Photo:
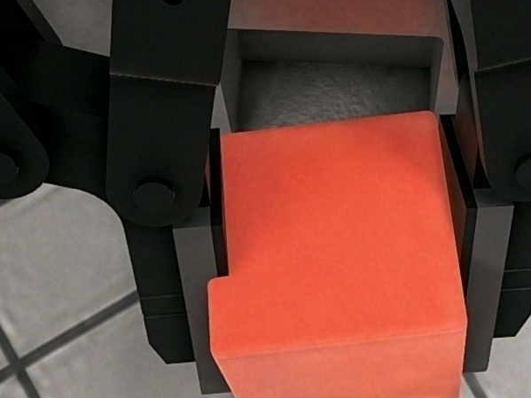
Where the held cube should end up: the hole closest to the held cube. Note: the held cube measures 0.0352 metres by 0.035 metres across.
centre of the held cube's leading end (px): (327, 179)
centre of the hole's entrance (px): (329, 96)
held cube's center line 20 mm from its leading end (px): (338, 290)
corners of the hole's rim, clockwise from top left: (208, 27), (444, 37), (428, 153), (233, 144)
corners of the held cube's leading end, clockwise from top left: (199, 133), (435, 106), (433, 217), (238, 239)
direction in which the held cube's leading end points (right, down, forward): [-0.10, -0.91, 0.39]
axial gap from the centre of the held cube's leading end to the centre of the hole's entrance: 15.9 mm
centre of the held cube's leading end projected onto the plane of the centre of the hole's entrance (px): (332, 95)
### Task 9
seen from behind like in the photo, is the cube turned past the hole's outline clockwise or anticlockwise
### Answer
anticlockwise
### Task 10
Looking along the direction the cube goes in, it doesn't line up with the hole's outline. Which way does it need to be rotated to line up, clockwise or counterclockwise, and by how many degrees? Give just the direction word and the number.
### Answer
clockwise 3
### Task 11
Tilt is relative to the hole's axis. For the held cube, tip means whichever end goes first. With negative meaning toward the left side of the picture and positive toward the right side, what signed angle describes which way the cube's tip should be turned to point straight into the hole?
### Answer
+8°
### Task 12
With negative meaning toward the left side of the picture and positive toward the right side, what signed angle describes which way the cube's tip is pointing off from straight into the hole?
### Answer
-8°
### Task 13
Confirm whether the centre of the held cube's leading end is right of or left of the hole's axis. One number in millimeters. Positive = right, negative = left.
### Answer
0.6
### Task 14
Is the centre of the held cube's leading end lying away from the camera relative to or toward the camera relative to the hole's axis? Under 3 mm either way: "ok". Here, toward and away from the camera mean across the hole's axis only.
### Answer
ok
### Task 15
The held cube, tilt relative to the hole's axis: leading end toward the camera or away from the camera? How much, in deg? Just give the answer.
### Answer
3° away
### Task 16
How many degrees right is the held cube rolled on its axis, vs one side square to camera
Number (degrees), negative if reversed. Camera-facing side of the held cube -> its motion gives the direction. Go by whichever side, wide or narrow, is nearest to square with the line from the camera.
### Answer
-2
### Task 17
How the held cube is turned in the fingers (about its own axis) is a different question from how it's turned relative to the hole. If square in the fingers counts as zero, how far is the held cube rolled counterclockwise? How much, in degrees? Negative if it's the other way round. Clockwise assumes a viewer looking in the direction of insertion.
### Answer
6
